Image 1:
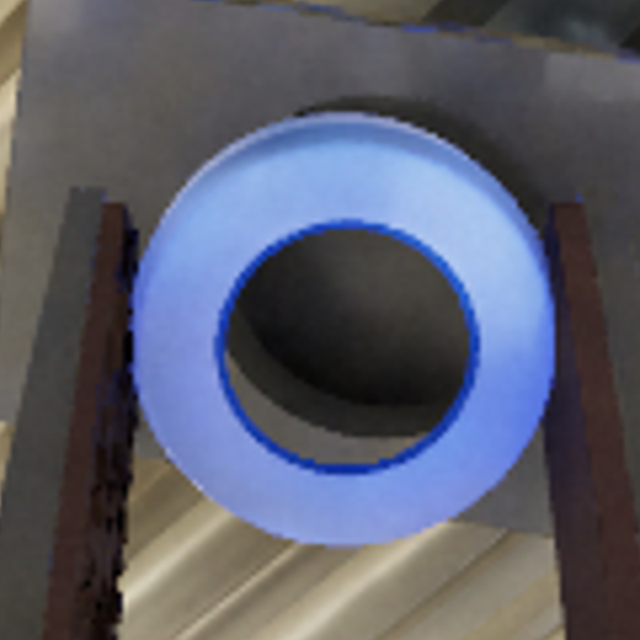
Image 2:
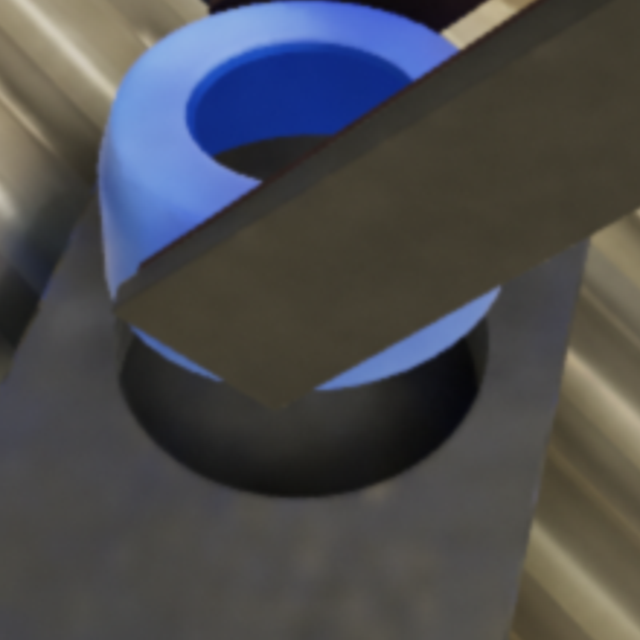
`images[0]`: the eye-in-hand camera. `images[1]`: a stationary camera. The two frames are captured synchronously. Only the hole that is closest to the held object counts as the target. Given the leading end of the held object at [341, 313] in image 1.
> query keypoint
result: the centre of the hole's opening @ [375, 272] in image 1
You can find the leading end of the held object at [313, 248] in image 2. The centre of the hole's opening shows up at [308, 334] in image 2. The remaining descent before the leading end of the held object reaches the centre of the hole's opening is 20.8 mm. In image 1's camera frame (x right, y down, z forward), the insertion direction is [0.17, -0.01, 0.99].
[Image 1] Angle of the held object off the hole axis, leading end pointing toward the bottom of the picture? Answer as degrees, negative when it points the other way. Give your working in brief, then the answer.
Leading end at [341, 313]
20 mm back along its center line: [347, 349]
If it were straight, that would be at [308, 367]
The difference has a component of 18.7 px toward the top of the picture
At about 10.07 px/mm, that's 18.7 / 10.07 = 1.9 mm
Its rear end leans asin(1.9 / 20) = 5° that way, so its leading end points toward the bottom of the picture
So: 5
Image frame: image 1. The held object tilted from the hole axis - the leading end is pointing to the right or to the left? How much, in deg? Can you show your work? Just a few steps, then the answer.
Leading end at [341, 313]
20 mm back along its center line: [347, 349]
If it were straight, that would be at [308, 367]
The difference has a component of 37.8 px to the right
At about 10.55 px/mm, that's 37.8 / 10.55 = 3.6 mm
Its rear end leans asin(3.6 / 20) = 10° that way, so its leading end points to the left
So: 10° left
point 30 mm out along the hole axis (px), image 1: [338, 337]
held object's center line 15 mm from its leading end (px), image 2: [309, 150]
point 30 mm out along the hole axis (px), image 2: [319, 193]
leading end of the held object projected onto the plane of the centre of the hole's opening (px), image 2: [306, 342]
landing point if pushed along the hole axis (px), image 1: [366, 271]
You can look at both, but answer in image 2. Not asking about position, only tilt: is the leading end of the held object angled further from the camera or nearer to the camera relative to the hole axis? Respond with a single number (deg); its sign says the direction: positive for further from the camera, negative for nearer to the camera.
-11
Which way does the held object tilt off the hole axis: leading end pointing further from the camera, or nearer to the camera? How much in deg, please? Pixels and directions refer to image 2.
11° nearer
